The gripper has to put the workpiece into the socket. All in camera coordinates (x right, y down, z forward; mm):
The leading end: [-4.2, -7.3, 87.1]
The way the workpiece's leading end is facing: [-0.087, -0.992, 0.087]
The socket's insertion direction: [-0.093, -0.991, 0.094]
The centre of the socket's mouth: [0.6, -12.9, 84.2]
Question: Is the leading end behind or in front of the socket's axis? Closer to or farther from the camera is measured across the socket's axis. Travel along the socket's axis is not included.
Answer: behind
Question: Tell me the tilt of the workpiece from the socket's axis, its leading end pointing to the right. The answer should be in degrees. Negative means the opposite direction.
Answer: 0
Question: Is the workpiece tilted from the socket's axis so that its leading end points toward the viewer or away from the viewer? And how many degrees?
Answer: 0 degrees
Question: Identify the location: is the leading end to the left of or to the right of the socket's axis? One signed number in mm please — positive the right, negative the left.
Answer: -5.2
